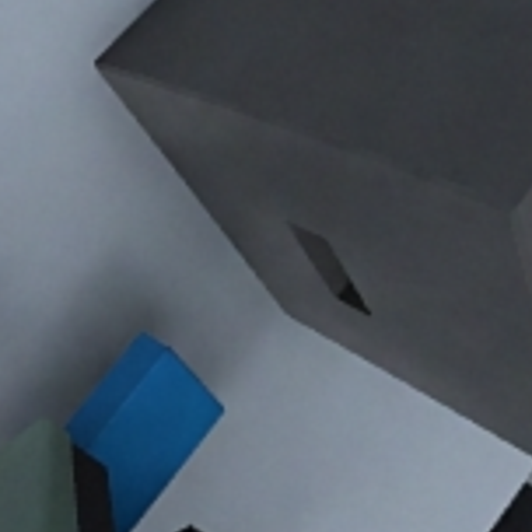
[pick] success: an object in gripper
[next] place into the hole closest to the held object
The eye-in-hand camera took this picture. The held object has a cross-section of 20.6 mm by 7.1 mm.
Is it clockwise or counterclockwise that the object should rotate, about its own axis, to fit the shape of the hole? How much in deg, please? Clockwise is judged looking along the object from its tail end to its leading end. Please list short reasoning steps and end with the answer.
Across its leading end, its midline runs from (171, 362) to (201, 380)
Matched to the hole, that would run from (172, 362) to (201, 380)
So it's rolled about 1° clockwise
Answer: 1 degree counterclockwise
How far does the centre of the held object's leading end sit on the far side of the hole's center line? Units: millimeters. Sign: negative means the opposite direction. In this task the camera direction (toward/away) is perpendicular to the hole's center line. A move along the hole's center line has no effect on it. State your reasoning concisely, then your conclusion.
Leading end at (186, 371), hole at (330, 270)
Gap along the axis ≈ 25.3 mm
Pushed straight in, it lands at (285, 249)
Its miss has a component of 11.5 px to the far side
Scale that way ≈ 1.69 px/mm
Offset = 11.5 / 1.69 = 6.8 mm
Answer: 6.8
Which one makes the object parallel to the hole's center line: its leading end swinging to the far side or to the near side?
Near side
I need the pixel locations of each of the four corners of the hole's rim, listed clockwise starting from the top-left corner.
(283, 218), (326, 238), (373, 318), (334, 297)
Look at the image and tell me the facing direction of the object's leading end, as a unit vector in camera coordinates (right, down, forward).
[0.60, -0.77, 0.21]
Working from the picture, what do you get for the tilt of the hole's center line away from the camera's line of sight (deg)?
74
